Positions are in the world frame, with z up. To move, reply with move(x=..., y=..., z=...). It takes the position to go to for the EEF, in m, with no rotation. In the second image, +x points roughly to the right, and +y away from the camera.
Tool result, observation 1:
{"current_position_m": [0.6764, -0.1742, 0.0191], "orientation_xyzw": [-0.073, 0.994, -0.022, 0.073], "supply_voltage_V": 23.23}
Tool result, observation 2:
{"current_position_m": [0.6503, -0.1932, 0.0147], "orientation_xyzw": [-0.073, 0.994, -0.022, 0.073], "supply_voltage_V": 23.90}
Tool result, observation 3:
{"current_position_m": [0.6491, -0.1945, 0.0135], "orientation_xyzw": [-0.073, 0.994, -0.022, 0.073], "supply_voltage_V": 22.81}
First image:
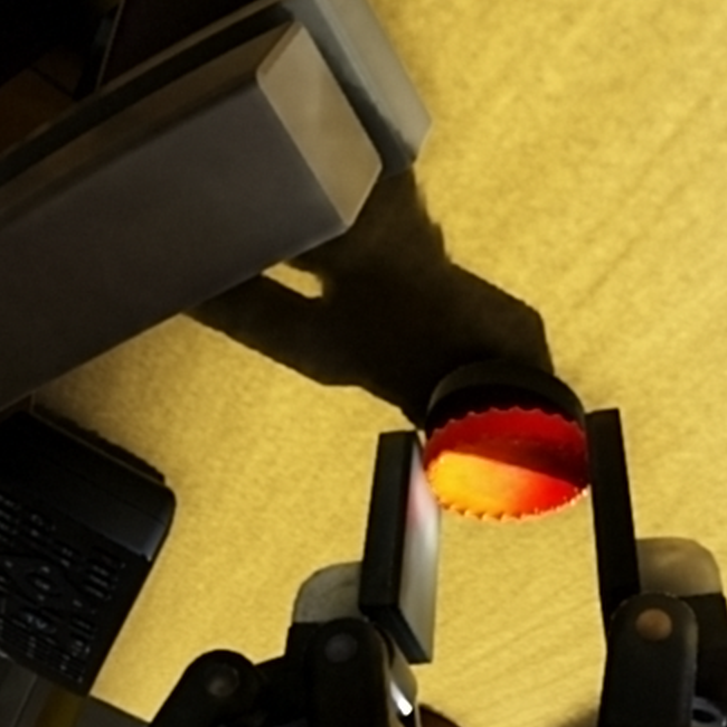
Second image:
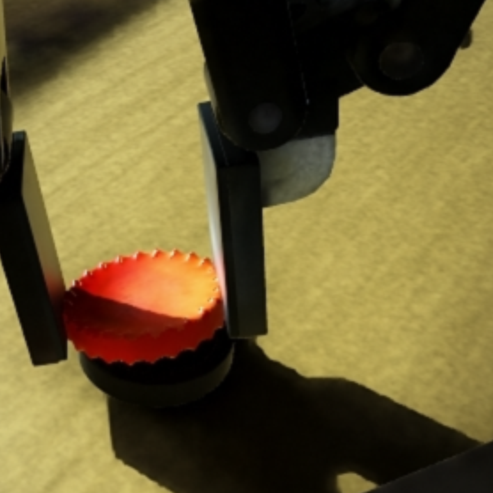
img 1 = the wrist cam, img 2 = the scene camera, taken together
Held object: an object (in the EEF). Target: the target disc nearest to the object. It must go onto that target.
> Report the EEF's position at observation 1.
[0.6764, -0.1742, 0.0191]
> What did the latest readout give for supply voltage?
22.81 V
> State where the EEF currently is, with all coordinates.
[0.6491, -0.1945, 0.0135]
